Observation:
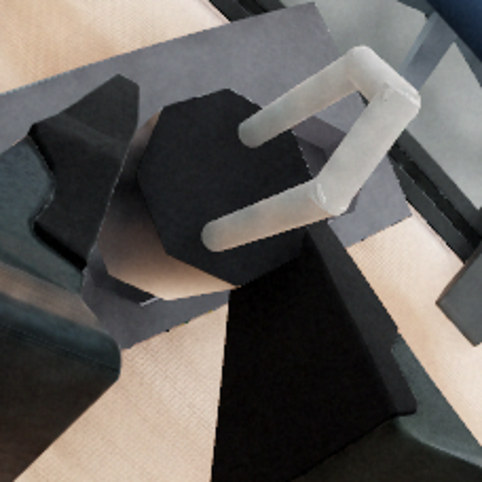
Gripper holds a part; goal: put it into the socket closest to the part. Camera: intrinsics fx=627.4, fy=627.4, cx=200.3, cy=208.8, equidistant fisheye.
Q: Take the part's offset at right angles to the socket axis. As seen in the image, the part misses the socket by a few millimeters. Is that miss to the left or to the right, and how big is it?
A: To the left, 1.9 mm
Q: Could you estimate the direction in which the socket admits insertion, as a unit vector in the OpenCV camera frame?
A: [-0.27, 0.18, 0.95]
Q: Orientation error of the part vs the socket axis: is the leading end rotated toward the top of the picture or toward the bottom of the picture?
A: Down
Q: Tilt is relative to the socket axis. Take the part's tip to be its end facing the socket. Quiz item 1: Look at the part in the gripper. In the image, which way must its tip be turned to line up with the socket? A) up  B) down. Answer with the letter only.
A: A
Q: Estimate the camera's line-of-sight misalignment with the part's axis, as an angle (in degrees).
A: 24
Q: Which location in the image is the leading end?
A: [163, 218]
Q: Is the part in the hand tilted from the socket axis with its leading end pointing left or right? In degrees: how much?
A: 9° left
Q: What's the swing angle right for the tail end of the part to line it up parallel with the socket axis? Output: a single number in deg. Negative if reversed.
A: -9
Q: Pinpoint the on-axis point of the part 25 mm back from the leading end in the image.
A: [230, 184]
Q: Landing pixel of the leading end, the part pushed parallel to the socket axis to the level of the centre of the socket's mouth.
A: [132, 243]
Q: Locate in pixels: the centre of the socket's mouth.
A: [141, 240]
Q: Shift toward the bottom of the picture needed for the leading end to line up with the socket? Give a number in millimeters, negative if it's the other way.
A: -0.7
